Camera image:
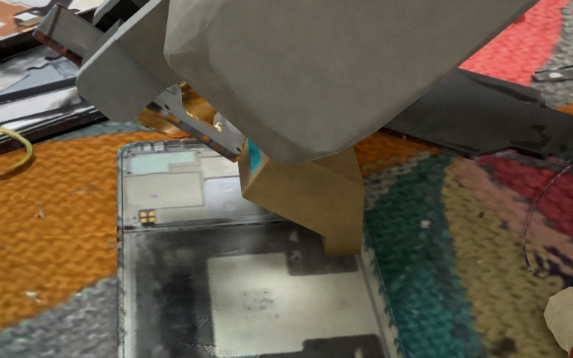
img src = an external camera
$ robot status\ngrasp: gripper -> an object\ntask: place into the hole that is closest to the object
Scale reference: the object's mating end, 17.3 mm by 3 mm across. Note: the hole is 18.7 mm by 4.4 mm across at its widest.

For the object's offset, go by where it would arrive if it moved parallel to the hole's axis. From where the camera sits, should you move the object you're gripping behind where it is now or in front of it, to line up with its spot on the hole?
Behind

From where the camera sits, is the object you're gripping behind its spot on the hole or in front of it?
In front

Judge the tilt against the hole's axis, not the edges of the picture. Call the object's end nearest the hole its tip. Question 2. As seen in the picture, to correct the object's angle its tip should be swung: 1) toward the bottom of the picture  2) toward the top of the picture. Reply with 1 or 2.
2

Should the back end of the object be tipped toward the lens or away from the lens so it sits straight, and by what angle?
Toward the lens, 3°

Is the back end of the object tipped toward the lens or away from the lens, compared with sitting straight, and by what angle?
Away from the lens, 3°

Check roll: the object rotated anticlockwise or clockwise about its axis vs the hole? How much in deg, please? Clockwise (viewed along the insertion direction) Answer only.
clockwise, 5 degrees

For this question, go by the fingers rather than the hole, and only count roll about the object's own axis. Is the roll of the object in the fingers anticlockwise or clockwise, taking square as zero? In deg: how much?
clockwise, 7 degrees

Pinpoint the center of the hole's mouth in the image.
[253, 147]

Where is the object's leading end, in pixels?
[244, 148]

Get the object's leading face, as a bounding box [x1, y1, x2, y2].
[239, 132, 248, 164]

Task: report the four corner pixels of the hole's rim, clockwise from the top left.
[255, 124], [260, 159], [252, 170], [247, 135]

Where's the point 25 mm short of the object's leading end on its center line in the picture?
[171, 100]

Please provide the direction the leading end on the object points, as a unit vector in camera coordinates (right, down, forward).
[0.79, 0.52, 0.33]

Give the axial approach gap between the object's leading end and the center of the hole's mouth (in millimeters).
3 mm

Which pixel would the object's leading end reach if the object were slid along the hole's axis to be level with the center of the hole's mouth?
[254, 153]
